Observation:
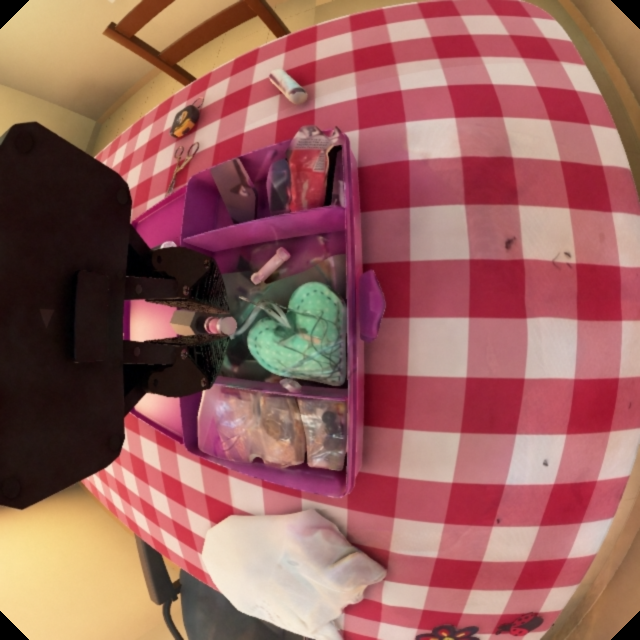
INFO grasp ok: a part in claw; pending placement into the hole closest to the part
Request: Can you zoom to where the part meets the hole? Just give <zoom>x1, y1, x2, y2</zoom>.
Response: <zoom>190, 290, 290, 390</zoom>
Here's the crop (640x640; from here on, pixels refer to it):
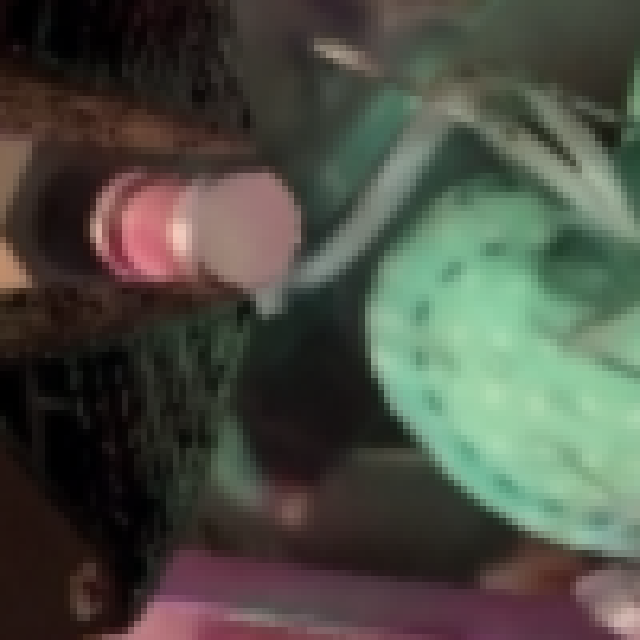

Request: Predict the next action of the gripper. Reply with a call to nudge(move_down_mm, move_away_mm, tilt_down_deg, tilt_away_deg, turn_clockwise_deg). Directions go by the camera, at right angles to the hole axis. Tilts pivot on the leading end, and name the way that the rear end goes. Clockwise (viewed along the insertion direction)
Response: nudge(0.4, 1.8, -1, 16, 0)
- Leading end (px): (141, 224)
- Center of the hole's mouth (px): (83, 220)
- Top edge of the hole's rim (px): (90, 162)
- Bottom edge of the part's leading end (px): (134, 278)
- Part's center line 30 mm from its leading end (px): (219, 241)
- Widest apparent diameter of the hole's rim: 113 px
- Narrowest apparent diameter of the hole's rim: 96 px
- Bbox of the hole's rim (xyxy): [34, 163, 130, 276]
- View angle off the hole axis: 30°
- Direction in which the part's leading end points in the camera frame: [-0.59, -0.04, 0.81]
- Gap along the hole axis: 17.1 mm
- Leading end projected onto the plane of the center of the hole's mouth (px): (71, 215)
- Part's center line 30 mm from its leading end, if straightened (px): (289, 244)
